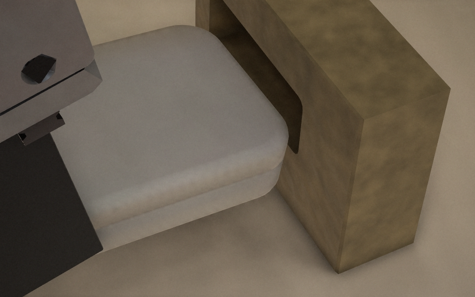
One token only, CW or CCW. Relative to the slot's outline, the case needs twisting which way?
CCW
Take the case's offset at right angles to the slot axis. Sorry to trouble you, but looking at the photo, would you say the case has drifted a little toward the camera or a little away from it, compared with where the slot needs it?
toward
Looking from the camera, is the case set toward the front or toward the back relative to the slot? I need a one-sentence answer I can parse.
It is set toward the front.
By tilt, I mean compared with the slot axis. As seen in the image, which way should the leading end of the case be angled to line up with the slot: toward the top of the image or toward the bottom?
top
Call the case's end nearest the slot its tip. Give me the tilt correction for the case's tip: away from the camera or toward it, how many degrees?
Toward the camera, 7°
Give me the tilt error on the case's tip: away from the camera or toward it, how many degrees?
Away from the camera, 7°
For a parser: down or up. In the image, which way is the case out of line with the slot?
down
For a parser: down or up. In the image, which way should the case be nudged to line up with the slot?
up
